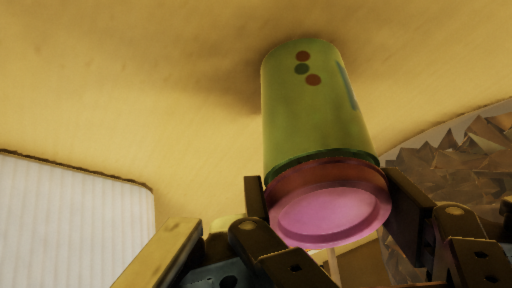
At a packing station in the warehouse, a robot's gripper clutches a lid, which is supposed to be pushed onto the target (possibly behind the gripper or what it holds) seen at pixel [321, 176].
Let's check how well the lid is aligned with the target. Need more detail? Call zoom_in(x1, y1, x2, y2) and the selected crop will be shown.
zoom_in(190, 38, 440, 288)
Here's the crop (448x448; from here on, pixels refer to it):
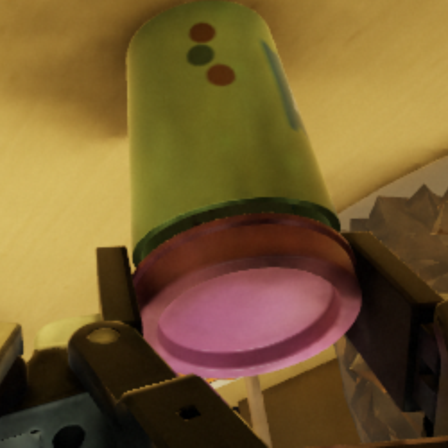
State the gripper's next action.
Tilt the lid's rear end 2° to the left and 12° further from the camera, pivoting on its leading end. Shift the lid 0.6 mm to the right and 3.1 mm nearer to the camera. Then push it straight on.
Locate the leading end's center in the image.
(239, 286)
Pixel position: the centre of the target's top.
(235, 248)
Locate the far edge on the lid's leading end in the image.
(251, 342)
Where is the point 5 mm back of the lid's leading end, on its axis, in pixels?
(244, 306)
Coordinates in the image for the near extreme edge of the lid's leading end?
(225, 216)
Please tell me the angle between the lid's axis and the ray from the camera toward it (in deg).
57°
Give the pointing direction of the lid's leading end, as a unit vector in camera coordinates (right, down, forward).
[-0.09, -0.74, 0.67]
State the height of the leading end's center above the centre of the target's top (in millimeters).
7.5 mm
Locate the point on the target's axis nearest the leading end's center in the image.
(241, 280)
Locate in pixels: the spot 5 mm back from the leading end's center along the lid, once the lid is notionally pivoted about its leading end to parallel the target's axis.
(243, 308)
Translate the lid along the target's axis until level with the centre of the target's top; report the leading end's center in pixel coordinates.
(233, 254)
